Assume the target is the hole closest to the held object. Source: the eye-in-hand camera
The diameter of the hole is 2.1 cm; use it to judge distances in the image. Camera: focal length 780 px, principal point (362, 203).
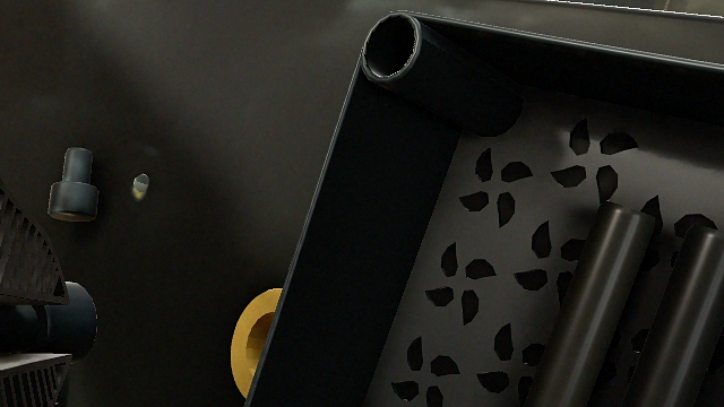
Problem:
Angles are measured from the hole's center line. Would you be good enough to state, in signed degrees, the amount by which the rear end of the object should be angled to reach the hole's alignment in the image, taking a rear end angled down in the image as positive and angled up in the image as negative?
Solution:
-10°
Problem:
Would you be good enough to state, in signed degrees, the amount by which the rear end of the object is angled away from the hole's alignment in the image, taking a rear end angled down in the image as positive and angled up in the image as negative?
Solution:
+10°
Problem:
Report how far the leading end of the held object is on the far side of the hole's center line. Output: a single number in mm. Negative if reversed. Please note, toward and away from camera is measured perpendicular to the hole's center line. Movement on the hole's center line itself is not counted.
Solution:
+10.2
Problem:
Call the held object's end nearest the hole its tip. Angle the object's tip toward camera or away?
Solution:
toward
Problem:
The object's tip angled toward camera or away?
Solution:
away
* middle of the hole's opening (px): (270, 347)
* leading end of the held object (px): (73, 322)
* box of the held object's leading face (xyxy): [47, 282, 100, 363]
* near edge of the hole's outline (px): (295, 350)
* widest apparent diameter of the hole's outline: 72 px
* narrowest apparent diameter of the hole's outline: 49 px
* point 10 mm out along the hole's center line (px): (245, 343)
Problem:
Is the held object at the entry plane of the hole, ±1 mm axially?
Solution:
no
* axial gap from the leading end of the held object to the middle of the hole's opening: 58.8 mm
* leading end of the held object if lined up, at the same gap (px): (96, 322)
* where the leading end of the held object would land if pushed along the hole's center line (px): (246, 346)
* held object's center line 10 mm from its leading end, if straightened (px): (35, 317)
